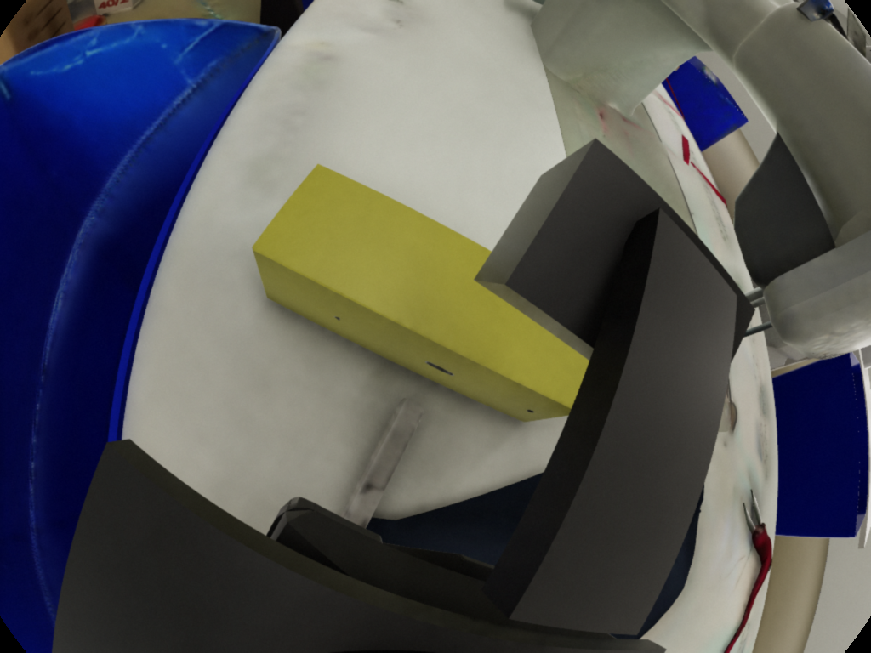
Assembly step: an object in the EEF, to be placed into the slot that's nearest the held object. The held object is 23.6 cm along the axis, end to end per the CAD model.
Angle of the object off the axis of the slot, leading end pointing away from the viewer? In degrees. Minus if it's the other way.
5
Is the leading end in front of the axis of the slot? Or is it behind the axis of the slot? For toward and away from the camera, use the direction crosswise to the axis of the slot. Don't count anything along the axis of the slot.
behind
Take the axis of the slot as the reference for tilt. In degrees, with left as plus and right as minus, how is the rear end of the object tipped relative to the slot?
+4°
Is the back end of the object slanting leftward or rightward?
It slants leftward.
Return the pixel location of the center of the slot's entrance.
[439, 368]
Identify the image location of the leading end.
[413, 403]
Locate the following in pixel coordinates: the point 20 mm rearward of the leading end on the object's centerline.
[393, 444]
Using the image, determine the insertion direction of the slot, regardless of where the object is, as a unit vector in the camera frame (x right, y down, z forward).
[0.36, -0.84, 0.40]
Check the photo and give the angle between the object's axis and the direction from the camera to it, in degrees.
74
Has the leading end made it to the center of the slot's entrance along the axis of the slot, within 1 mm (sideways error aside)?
no
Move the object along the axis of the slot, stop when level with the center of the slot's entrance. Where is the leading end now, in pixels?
[429, 366]
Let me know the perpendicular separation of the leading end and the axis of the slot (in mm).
5.4
